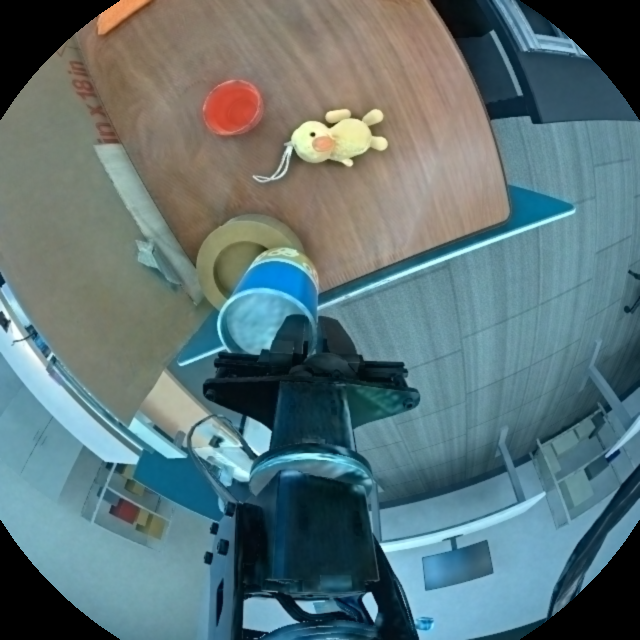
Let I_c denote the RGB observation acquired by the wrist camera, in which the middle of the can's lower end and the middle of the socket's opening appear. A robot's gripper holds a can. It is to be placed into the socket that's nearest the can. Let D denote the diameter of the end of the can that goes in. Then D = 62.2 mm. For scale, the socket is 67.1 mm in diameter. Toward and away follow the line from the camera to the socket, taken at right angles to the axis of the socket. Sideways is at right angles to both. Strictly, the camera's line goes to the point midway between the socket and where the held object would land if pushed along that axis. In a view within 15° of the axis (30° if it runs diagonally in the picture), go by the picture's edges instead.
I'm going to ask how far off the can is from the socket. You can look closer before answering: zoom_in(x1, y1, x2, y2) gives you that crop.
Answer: zoom_in(130, 190, 410, 470)
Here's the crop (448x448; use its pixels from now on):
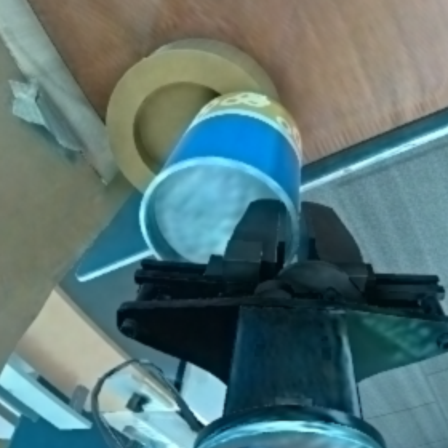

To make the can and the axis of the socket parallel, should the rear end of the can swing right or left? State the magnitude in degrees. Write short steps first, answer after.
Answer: Leading end at [245, 145]
50 mm back along its center line: [229, 194]
If it were straight, that would be at [228, 194]
The difference has a component of 0.5 px right
At about 2.24 px/mm, that's 0.5 / 2.24 = 0.2 mm
Its rear end leans asin(0.2 / 50) = 0° that way
Answer: 0°

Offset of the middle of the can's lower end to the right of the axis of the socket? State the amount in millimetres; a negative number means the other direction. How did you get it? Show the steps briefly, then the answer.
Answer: Leading end at [245, 145], socket at [187, 138]
Gap along the axis ≈ 2.7 mm
Pushed straight in, it lands at [245, 143]
Its miss has a component of 54.2 px right
Scale that way ≈ 1.78 px/mm
Offset = 54.2 / 1.78 = 30.4 mm
Answer: 30.4

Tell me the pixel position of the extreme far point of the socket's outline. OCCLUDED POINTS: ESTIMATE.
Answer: [168, 183]

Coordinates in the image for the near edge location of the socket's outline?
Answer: [211, 88]

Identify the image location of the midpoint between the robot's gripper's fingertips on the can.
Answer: [292, 227]

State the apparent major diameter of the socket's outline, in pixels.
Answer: 117

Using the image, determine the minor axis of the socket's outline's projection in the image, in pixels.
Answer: 103

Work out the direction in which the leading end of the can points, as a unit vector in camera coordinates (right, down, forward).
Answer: [0.02, -0.56, 0.83]
